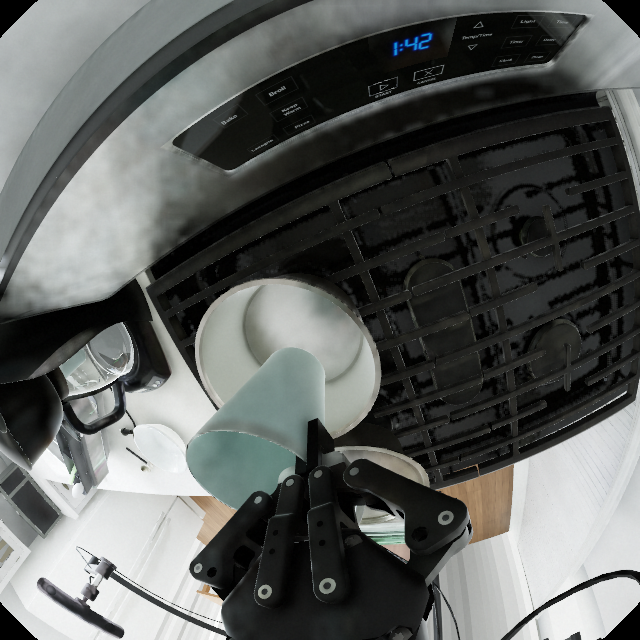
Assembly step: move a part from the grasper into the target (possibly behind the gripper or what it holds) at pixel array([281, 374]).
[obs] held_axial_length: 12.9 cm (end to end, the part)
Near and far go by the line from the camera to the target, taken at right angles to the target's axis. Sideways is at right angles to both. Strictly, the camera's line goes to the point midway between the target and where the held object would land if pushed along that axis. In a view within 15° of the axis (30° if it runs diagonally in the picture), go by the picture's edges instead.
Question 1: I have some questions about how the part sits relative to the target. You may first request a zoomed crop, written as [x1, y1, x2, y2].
[210, 140, 580, 510]
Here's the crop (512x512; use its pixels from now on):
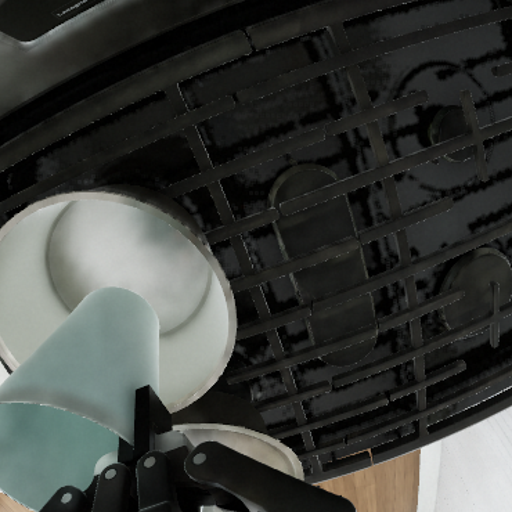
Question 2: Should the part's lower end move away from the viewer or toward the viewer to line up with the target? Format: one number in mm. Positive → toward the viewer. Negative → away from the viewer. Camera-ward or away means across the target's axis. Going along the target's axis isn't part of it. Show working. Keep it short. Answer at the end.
Leading end at (118, 321), target at (99, 324)
Gap along the axis ≈ 3.3 mm
Pushed straight in, it lands at (119, 319)
Its miss has a component of 13.6 px toward the viewer
Scale that way ≈ 1.19 px/mm
Offset = 13.6 / 1.19 = 11.4 mm
So: -11.4
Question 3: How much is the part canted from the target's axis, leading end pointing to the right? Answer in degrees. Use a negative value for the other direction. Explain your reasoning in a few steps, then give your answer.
Leading end at (118, 321)
50 mm back along its center line: (100, 366)
If it were straight, that would be at (99, 365)
The difference has a component of 0.9 px to the right
At about 1.74 px/mm, that's 0.9 / 1.74 = 0.5 mm
Its back end leans asin(0.5 / 50) = 1° that way, so its leading end points to the left
So: -1
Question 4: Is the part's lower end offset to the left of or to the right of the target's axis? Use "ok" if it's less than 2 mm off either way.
Right
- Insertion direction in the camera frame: [0.15, -0.35, 0.92]
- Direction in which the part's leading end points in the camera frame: [0.14, -0.37, 0.92]
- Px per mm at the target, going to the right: 1.4
